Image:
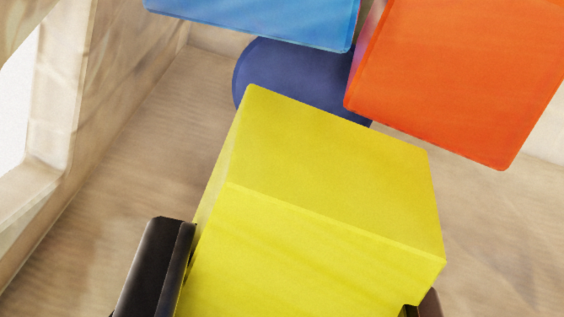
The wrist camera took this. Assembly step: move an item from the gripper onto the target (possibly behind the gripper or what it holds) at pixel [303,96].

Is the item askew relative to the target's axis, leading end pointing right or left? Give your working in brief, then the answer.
Leading end at (304, 189)
20 mm back along its center line: (297, 270)
If it were straight, that would be at (283, 266)
The difference has a component of 14.9 px right
At about 7.22 px/mm, that's 14.9 / 7.22 = 2.1 mm
Its tail end leans asin(2.1 / 20) = 6° that way, so its leading end points left
=> left

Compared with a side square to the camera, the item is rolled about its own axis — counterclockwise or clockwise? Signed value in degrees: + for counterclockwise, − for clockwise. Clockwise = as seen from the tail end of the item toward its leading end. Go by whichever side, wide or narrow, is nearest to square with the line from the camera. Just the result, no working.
-18

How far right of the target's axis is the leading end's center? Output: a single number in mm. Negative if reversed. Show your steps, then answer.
Leading end at (304, 189), target at (303, 96)
Gap along the axis ≈ 31.6 mm
Pushed straight on, it lands at (328, 101)
Its miss has a component of 25.0 px right
Scale that way ≈ 5.14 px/mm
Offset = 25.0 / 5.14 = 4.9 mm
=> +4.9

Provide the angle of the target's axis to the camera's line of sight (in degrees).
27

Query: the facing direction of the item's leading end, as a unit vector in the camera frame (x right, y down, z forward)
[0.05, -0.55, 0.83]

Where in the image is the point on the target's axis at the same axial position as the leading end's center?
(274, 182)

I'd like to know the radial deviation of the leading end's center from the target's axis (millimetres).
4.9
